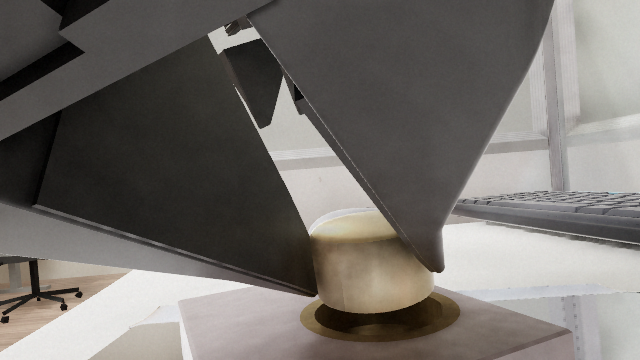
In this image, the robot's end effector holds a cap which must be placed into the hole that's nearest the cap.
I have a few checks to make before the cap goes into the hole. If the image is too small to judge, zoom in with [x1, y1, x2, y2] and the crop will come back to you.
[280, 130, 510, 360]
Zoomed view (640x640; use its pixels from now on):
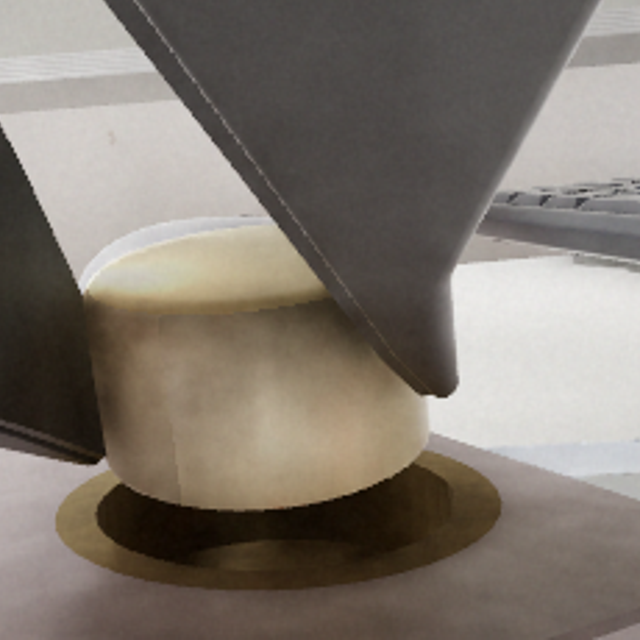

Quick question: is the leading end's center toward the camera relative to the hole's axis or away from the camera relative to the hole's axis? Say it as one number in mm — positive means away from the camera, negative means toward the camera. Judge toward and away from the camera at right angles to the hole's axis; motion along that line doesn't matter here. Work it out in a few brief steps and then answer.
Leading end at (264, 435), hole at (272, 498)
Gap along the axis ≈ 6.2 mm
Pushed straight in, it lands at (270, 501)
Its miss has a component of 2.2 px toward the camera
Scale that way ≈ 3.65 px/mm
Offset = 2.2 / 3.65 = 0.6 mm
Answer: -0.6

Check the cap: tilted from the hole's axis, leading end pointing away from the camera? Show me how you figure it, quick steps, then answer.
Leading end at (264, 435)
10 mm back along its center line: (251, 332)
If it were straight, that would be at (255, 328)
The difference has a component of 2.6 px toward the camera
At about 2.06 px/mm, that's 2.6 / 2.06 = 1.3 mm
Its top leans asin(1.3 / 10) = 7° that way, so its leading end points away from the camera
Answer: Yes
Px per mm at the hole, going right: 10.7
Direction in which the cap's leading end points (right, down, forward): [0.14, 0.98, 0.13]
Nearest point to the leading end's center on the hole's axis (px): (266, 433)
